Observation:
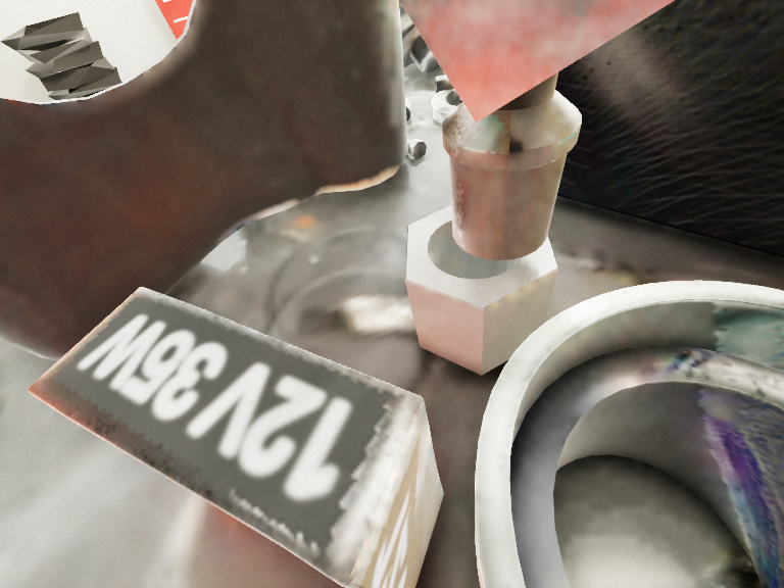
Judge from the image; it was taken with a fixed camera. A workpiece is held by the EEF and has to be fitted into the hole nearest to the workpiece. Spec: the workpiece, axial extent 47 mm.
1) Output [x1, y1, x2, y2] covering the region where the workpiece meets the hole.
[360, 60, 760, 460]
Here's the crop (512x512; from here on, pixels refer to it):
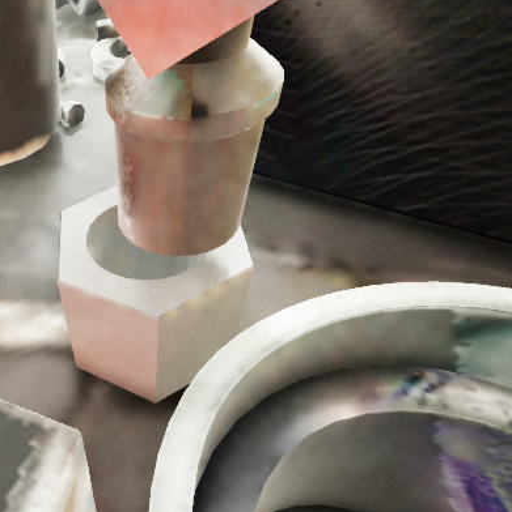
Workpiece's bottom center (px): (177, 216)
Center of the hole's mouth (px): (147, 235)
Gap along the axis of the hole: 10.7 mm
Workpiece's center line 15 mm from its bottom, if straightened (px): (182, 136)
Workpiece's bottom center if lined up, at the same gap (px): (147, 192)

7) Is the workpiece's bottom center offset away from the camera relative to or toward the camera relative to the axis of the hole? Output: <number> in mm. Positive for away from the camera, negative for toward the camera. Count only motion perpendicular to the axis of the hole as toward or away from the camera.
-6.7

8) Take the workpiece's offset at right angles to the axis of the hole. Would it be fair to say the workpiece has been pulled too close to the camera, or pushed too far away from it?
pulled
